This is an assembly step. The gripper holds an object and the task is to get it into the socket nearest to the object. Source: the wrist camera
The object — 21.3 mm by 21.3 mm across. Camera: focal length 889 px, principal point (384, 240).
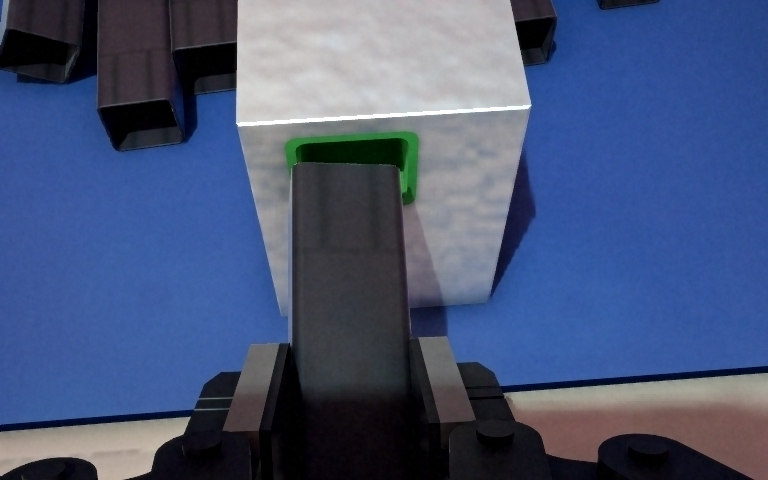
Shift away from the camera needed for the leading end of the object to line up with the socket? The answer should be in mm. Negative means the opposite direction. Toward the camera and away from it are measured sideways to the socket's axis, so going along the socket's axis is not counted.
0
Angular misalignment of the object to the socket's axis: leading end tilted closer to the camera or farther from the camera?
closer
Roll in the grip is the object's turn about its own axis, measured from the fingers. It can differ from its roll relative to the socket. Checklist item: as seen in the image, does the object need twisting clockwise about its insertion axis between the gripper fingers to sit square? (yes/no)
No
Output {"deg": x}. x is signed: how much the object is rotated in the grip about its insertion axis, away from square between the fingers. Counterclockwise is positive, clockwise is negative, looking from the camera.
{"deg": -7}
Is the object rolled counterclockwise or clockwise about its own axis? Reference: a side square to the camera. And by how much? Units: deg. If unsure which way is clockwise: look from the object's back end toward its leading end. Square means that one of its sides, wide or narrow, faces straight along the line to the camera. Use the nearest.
6 degrees clockwise
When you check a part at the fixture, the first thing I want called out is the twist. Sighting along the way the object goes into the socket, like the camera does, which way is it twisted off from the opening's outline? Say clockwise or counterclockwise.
clockwise
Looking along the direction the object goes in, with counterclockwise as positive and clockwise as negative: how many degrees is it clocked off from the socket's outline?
-8°
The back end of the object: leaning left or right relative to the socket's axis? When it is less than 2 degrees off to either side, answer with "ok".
ok
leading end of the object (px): (342, 191)
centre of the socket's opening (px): (353, 173)
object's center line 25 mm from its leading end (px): (345, 304)
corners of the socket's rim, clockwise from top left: (294, 144), (408, 137), (406, 200), (303, 206)
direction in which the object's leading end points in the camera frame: [-0.05, -0.89, 0.46]
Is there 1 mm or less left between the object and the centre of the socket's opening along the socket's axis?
no
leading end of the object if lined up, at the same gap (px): (354, 189)
